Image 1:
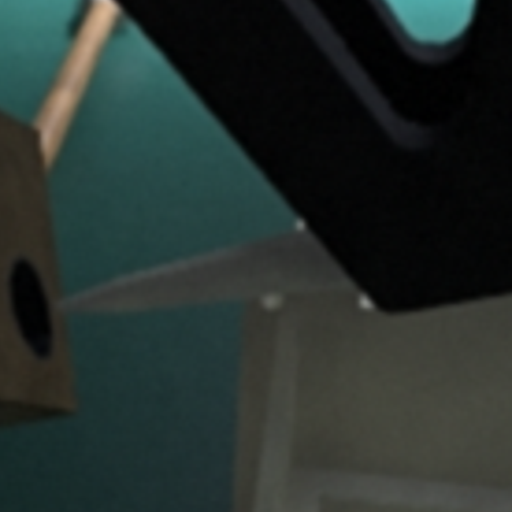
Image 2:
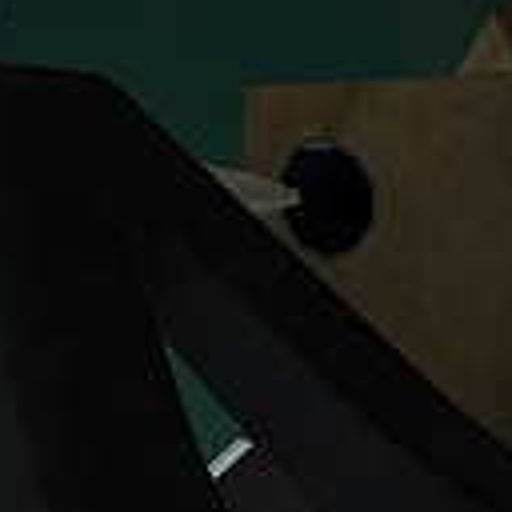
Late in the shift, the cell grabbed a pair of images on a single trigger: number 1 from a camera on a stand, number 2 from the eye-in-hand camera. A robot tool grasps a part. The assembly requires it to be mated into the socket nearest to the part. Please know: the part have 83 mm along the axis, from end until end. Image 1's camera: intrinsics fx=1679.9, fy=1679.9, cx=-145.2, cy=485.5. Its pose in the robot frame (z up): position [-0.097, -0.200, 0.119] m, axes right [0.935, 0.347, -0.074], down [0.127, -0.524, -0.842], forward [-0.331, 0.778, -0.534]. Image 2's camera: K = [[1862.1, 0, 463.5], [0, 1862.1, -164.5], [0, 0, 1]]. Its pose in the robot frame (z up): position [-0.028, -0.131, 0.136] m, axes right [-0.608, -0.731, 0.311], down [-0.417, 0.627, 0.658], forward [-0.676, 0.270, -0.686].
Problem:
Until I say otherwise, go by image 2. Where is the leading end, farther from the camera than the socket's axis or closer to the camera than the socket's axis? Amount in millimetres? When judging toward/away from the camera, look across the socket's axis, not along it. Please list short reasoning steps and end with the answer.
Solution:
Image 2: leading end at (295, 196), socket at (325, 197)
Image 1: leading end at (57, 307), socket at (32, 309)
Let g be the gap along the axis, d the offset away from image 2's camera, and s the offset downward in image 2
s ≈ 0.1 mm
In image 2 it looks 2.4 mm out along the axis: 0.54 g + 0.84 d = 2.4
In image 1 it looks 2.4 mm out along the axis: 0.93 g + 0.36 d + 0.09 s = 2.4
Solving: g = 2.0 mm, d = 1.6 mm
Answer: farther, 1.6 mm
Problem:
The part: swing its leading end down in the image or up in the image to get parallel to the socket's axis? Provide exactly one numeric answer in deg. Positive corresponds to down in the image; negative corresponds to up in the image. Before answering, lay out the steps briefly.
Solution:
Leading end at (295, 196)
10 mm back along its center line: (219, 192)
If it were straight, that would be at (223, 194)
The difference has a component of 1.9 px up in the image
At about 13.31 px/mm, that's 1.9 / 13.31 = 0.1 mm
Its rear end leans asin(0.1 / 10) = 1° that way, so its leading end points down in the image
Answer: -1
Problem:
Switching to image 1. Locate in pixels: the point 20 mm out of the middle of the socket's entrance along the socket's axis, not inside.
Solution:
(239, 263)
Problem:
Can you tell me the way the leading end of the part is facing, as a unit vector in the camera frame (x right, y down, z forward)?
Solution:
[-0.88, 0.13, 0.46]
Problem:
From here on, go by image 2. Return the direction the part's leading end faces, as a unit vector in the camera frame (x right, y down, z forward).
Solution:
[0.50, 0.19, 0.84]
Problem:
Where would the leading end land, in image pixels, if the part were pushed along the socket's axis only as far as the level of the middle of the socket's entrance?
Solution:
(308, 197)
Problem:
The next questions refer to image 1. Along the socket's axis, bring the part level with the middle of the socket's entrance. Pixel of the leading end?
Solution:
(39, 311)
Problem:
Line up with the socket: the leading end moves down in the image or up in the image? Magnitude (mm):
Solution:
up, 0.3 mm
